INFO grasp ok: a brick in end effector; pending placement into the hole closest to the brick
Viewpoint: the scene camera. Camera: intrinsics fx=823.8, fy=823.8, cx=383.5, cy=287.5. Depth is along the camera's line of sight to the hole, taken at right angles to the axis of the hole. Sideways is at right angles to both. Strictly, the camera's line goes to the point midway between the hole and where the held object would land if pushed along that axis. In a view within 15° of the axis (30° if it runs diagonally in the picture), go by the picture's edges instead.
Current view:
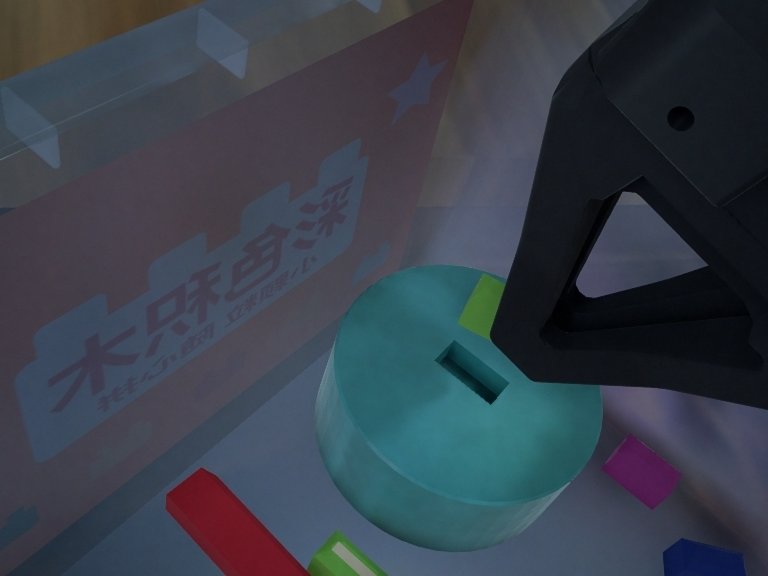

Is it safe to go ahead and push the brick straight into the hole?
No. Twist the brick 15° clockwise, as seen from its upper end. Then push it straight in.
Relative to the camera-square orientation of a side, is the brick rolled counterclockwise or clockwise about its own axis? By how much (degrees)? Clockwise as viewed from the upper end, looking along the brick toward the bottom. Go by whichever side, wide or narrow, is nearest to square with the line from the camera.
7° counterclockwise
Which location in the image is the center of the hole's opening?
(472, 371)
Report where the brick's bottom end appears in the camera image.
(495, 328)
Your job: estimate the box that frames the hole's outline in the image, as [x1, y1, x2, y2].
[434, 339, 509, 405]
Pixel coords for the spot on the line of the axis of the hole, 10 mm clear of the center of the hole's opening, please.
(485, 348)
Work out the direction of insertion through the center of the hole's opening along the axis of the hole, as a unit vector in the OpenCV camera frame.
[-0.23, 0.61, 0.76]
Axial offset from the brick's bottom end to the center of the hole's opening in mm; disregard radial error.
18 mm
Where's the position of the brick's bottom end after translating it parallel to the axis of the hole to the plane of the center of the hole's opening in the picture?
(470, 370)
